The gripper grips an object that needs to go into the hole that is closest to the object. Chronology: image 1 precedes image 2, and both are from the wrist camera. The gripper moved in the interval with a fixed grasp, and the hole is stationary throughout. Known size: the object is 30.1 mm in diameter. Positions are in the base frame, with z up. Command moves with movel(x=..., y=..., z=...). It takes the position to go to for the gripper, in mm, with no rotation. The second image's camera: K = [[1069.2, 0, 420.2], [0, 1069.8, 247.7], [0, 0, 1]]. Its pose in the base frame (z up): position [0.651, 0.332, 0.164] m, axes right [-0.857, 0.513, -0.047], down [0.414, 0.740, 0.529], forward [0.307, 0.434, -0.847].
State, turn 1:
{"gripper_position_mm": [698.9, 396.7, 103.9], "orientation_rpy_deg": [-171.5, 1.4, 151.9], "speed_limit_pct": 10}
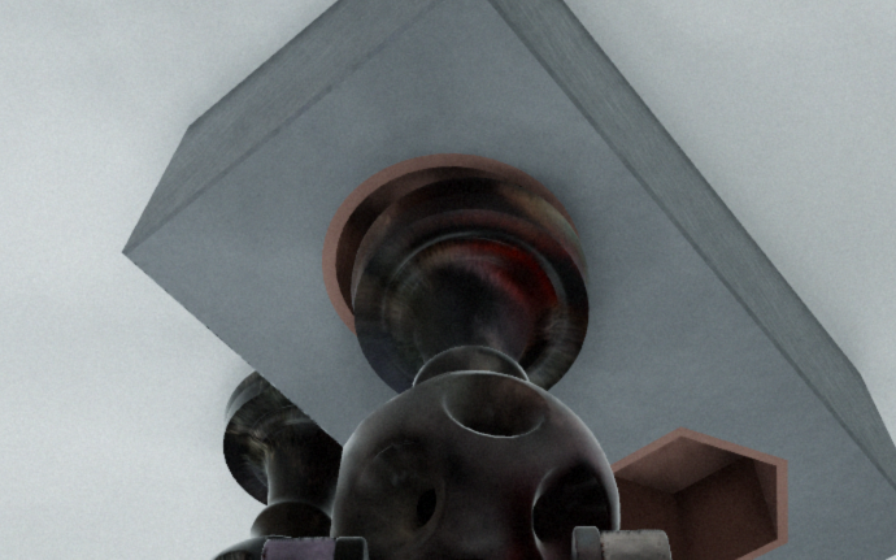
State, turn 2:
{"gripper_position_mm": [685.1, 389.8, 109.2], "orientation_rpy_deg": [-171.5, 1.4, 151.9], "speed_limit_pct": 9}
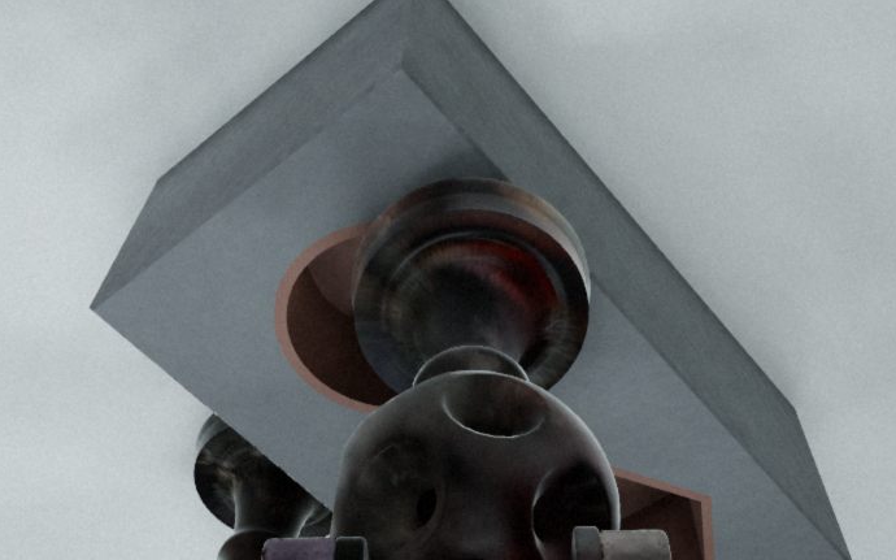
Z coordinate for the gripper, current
109.2 mm
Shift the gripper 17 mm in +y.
movel(x=685.1, y=406.8, z=109.2)
